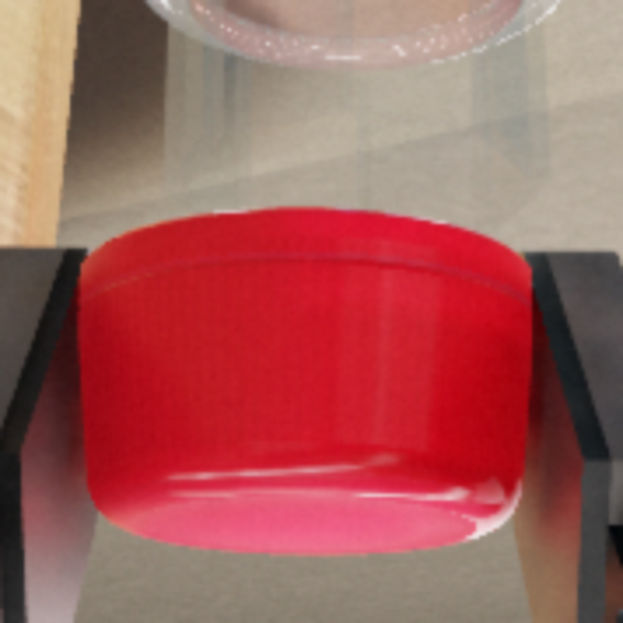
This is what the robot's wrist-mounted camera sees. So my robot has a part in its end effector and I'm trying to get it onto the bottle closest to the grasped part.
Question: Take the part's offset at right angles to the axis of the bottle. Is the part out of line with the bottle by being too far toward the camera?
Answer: No

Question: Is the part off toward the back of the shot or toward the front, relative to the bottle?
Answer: Toward the back

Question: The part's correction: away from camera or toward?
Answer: Toward the camera.

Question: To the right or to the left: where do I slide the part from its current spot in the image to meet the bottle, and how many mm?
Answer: To the right, 3.5 mm

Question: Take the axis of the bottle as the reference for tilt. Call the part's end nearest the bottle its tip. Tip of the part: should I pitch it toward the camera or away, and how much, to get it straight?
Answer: Away, 5°

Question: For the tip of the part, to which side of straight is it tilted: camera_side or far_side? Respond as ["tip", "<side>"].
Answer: ["tip", "camera_side"]

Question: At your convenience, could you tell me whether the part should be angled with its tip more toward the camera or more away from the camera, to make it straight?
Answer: Away
